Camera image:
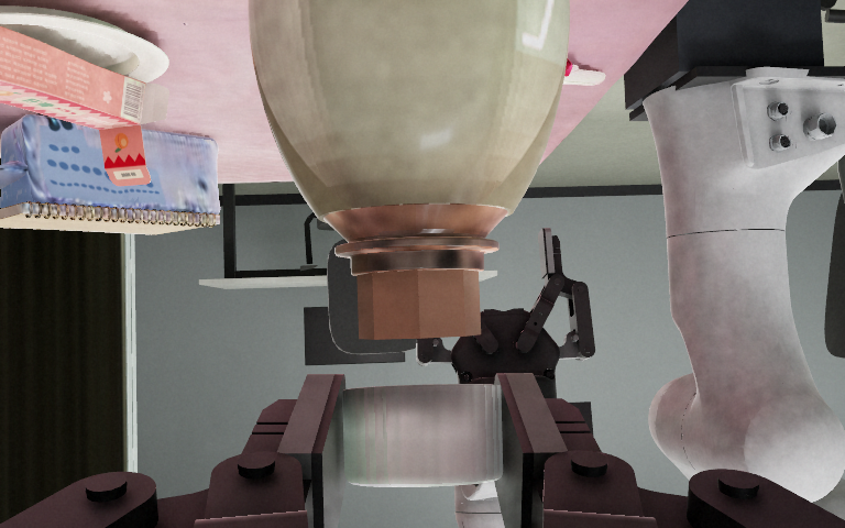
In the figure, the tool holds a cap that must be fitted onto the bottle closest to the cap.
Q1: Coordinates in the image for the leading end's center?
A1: (422, 388)

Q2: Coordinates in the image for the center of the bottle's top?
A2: (420, 336)

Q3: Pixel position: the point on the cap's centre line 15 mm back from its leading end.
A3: (424, 473)

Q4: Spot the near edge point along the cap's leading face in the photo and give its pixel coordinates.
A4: (422, 384)

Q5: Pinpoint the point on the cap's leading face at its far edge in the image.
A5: (422, 391)

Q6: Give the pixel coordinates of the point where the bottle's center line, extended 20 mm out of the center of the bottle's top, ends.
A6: (423, 441)

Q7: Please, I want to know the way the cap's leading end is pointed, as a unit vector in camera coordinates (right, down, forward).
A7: [-0.03, -0.98, 0.19]

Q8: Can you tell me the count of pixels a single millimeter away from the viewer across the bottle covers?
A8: 0.1

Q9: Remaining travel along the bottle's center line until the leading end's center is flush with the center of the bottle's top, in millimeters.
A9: 8.9 mm

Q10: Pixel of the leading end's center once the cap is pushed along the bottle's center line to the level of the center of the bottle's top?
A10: (420, 338)

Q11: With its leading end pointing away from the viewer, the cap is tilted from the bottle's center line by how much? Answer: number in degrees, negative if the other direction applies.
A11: 7.3

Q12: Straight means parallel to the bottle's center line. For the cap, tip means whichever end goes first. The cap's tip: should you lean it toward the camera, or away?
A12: toward

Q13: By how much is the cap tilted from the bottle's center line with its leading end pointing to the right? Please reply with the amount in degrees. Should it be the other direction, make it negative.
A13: 0.3
